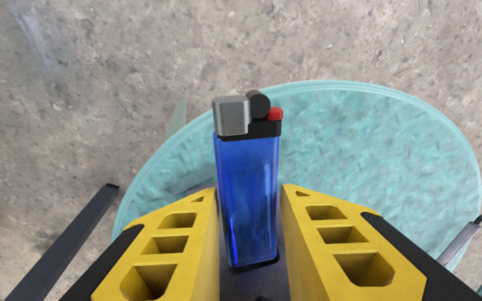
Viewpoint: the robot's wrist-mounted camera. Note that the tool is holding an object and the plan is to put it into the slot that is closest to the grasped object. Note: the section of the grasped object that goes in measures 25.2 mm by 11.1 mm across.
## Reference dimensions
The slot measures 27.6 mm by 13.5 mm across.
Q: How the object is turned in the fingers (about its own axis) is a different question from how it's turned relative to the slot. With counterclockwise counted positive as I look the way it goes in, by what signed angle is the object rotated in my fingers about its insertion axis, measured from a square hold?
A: 8°
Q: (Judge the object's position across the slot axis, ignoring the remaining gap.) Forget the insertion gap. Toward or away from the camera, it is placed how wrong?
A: Too much toward the camera
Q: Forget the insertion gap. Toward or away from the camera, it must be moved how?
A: Away from the camera
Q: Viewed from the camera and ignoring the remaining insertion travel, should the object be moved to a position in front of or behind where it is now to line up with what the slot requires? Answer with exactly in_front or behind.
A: behind
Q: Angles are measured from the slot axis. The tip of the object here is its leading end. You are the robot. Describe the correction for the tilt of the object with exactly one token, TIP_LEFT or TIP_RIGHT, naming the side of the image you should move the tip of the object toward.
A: TIP_RIGHT
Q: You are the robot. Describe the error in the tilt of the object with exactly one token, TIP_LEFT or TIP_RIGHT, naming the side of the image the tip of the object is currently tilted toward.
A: TIP_LEFT
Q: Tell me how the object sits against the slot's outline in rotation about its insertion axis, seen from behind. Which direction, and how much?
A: Counterclockwise, 3 degrees
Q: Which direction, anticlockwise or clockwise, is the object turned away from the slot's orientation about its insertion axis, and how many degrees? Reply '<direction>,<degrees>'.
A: anticlockwise,3
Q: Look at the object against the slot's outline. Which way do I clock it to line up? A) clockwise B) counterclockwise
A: A
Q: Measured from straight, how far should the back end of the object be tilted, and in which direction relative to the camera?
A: 3°, away from the camera
